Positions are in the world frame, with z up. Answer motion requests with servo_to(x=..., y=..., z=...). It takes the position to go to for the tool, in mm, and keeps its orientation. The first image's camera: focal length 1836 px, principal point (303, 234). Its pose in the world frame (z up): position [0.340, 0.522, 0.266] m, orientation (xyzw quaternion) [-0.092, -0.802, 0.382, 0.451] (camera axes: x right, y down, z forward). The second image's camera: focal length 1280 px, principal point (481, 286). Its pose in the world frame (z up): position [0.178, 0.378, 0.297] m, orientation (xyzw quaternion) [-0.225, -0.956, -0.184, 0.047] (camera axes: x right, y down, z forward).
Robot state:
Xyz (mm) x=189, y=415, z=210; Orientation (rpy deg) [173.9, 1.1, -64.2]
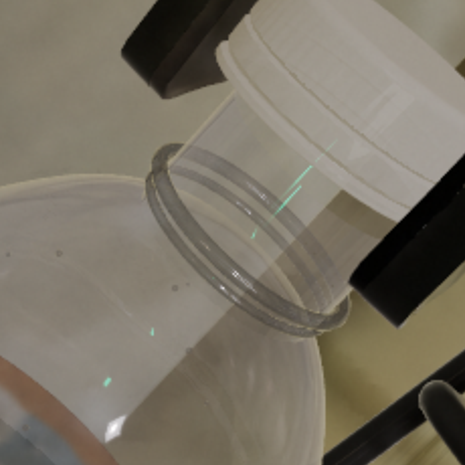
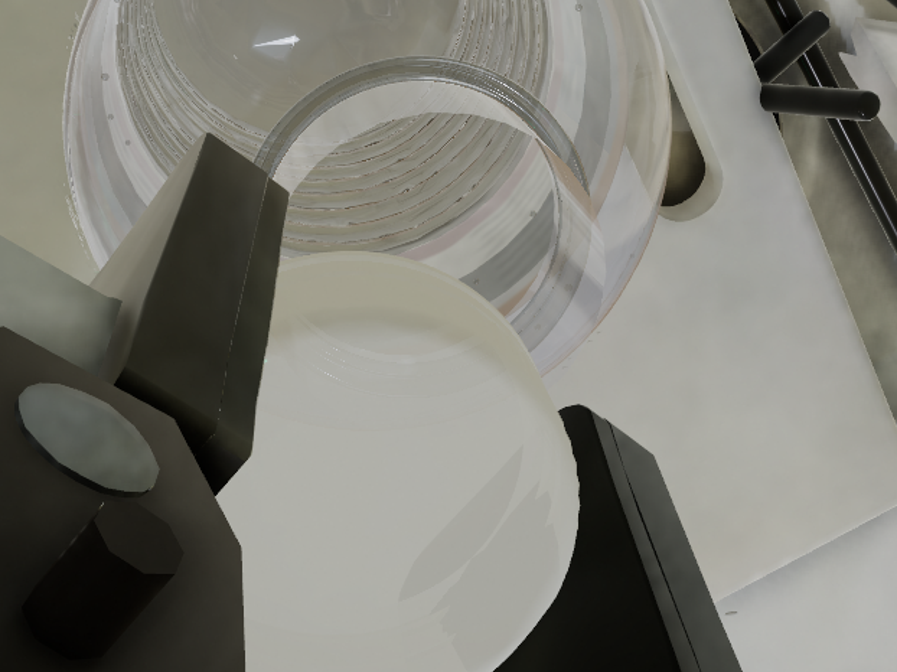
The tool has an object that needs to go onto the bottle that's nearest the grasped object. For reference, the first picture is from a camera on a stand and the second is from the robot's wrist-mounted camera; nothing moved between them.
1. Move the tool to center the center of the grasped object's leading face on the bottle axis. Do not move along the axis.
servo_to(x=178, y=409, z=210)
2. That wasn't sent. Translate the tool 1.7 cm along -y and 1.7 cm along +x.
servo_to(x=206, y=398, z=210)
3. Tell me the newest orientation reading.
[173.9, 1.1, -64.2]
